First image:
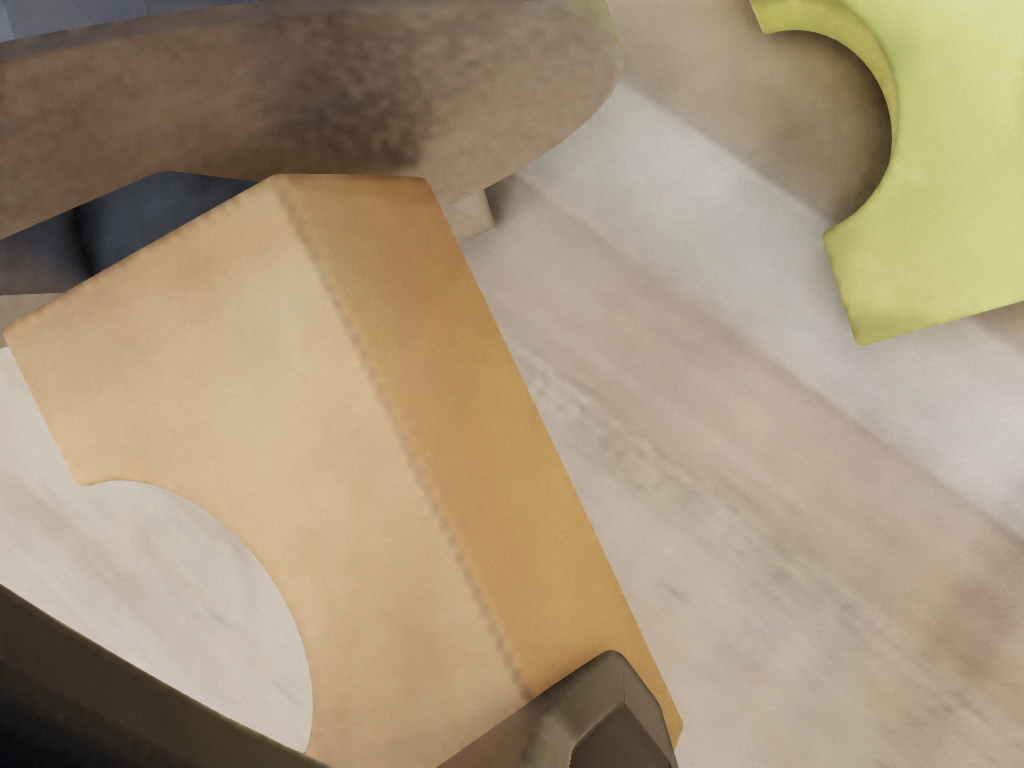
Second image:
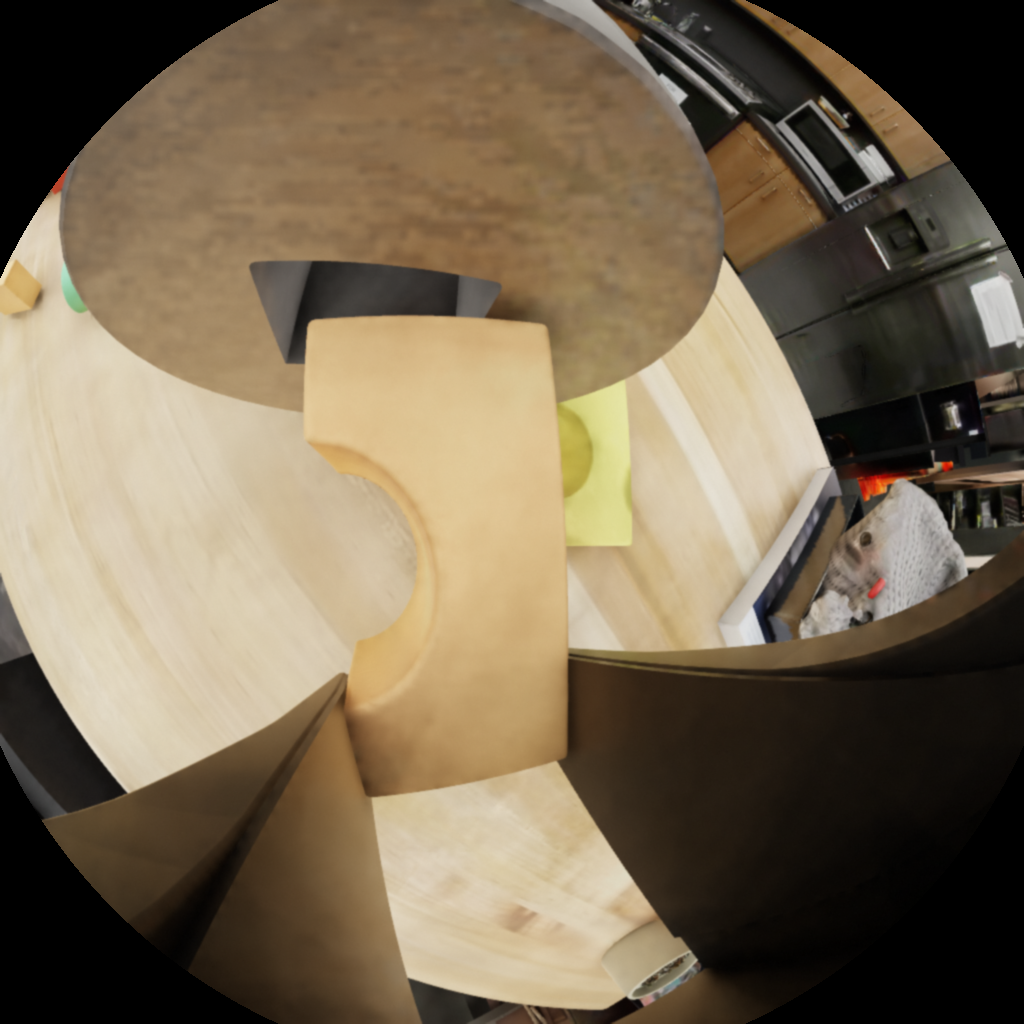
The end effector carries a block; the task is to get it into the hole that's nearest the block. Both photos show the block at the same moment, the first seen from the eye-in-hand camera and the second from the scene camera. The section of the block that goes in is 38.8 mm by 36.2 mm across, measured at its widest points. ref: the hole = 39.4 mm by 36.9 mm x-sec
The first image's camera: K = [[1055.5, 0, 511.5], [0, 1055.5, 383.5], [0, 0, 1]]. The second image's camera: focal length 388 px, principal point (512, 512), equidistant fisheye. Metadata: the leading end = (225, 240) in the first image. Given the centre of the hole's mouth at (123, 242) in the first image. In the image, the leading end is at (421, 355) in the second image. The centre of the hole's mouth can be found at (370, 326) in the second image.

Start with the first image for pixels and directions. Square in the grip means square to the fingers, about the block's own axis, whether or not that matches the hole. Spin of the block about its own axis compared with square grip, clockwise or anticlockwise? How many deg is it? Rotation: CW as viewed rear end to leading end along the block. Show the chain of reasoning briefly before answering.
Across its leading end, its midline runs from (105, 306) to (360, 165)
Square in the fingers, that would run from (100, 307) to (364, 165)
So it's rolled about 3° anticlockwise
Answer: 3° anticlockwise
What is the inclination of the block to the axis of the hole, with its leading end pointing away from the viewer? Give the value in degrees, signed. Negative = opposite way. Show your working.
If it were straight, the block would be seen about 79° from end-on
It's seen about 80° from end-on
Its rear end leans 80 - 79 = 1° away from the viewer, so its leading end points toward the viewer
Answer: -1
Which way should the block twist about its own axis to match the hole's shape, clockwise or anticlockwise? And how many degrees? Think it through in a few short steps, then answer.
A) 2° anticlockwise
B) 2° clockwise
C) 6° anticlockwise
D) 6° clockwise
Across its leading end, its midline runs from (105, 306) to (360, 165)
Matched to the hole, that would run from (101, 307) to (364, 165)
So it's rolled about 2° anticlockwise
Answer: B
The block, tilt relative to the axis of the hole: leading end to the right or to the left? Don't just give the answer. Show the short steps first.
Leading end at (225, 240)
50 mm back along its center line: (410, 631)
If it were straight, that would be at (360, 655)
The difference has a component of 55.8 px to the right
At about 8.76 px/mm, that's 55.8 / 8.76 = 6.4 mm
Its rear end leans asin(6.4 / 50) = 7° that way, so its leading end points to the left
Answer: left
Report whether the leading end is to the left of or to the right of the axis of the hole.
right
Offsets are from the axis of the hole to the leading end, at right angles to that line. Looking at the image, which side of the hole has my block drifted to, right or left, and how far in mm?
Right, 10.9 mm
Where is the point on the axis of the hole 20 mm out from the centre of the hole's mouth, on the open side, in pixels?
(177, 409)
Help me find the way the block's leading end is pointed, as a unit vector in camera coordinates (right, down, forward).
[-0.42, -0.91, -0.06]
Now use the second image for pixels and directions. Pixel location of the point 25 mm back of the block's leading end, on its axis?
(426, 483)
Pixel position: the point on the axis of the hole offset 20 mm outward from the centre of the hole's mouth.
(357, 428)
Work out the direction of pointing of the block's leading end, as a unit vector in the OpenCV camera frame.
[-0.06, -1.00, -0.03]
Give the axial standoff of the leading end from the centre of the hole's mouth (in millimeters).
3.3
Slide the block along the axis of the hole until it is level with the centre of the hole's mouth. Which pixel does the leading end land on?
(423, 340)
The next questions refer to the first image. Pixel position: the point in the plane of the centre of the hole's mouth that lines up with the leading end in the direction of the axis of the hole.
(217, 212)
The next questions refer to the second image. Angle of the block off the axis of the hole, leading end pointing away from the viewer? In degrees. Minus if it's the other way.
-5
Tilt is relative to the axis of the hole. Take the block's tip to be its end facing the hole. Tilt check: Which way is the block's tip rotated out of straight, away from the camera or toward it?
The tip is rotated 5° toward the camera.
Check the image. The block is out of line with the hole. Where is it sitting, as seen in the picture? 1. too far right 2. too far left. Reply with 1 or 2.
1
